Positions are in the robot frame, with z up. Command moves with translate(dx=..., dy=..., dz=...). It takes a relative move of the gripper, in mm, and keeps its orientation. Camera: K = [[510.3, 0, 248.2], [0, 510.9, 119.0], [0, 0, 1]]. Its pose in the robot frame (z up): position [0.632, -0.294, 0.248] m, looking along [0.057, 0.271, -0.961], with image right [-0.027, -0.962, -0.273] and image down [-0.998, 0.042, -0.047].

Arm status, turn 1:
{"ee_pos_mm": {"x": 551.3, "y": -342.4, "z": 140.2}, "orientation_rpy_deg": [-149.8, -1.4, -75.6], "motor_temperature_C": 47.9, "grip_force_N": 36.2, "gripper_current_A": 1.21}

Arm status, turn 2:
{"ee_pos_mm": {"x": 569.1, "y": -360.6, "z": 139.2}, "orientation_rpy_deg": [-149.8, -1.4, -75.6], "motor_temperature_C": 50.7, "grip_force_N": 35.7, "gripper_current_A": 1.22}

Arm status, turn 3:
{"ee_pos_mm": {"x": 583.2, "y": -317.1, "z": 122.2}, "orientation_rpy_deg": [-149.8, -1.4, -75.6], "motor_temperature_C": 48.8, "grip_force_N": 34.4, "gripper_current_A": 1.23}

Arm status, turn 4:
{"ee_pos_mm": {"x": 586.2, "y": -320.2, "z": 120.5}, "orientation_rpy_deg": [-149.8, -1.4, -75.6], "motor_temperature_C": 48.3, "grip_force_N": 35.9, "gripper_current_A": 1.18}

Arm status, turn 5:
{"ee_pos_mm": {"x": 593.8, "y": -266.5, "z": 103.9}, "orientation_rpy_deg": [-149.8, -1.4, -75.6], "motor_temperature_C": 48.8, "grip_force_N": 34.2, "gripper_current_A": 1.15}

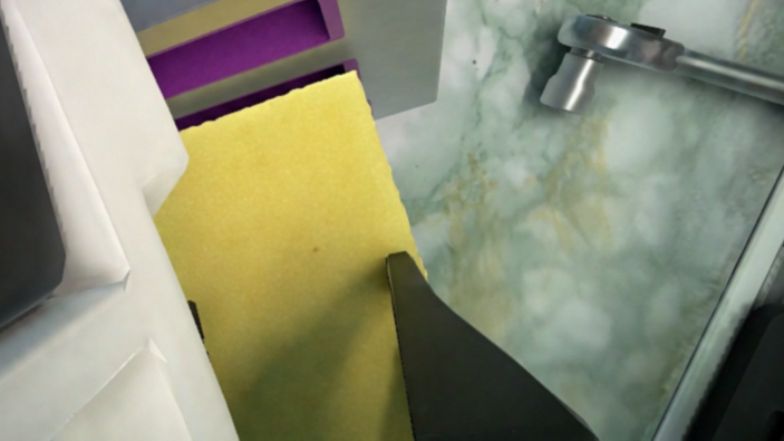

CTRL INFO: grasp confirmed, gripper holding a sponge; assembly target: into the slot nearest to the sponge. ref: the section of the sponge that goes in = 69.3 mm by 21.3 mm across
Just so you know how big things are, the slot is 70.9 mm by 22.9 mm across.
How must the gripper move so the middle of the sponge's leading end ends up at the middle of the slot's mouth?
translate(dx=0.9, dy=4.6, dz=-9.5)

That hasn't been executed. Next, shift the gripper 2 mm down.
translate(dx=0.0, dy=0.0, dz=-2.0)

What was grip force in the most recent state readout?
34.2 N
